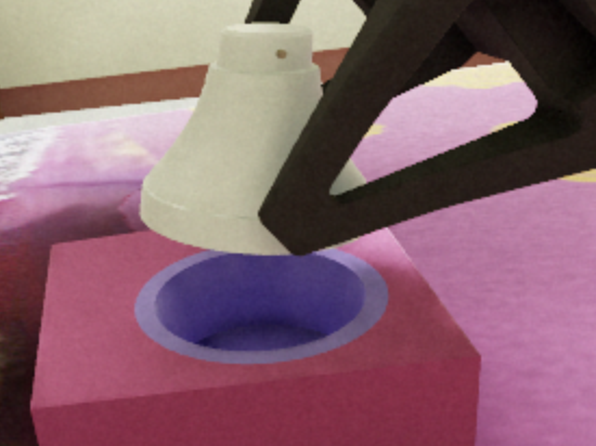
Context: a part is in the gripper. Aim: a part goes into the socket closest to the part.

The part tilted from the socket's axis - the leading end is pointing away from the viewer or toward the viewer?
Toward
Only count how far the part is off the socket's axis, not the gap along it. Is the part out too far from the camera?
No
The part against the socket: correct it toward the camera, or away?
away
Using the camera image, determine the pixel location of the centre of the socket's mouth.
(256, 295)
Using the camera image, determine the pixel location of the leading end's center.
(252, 214)
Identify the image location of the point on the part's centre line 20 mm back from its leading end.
(257, 140)
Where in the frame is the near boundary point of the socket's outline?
(260, 351)
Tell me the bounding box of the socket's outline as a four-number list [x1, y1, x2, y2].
[154, 249, 365, 351]
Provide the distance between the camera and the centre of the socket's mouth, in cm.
25.4 cm
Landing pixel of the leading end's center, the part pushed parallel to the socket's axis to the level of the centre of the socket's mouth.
(259, 315)
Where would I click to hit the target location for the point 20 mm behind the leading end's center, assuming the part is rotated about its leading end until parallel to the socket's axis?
(246, 142)
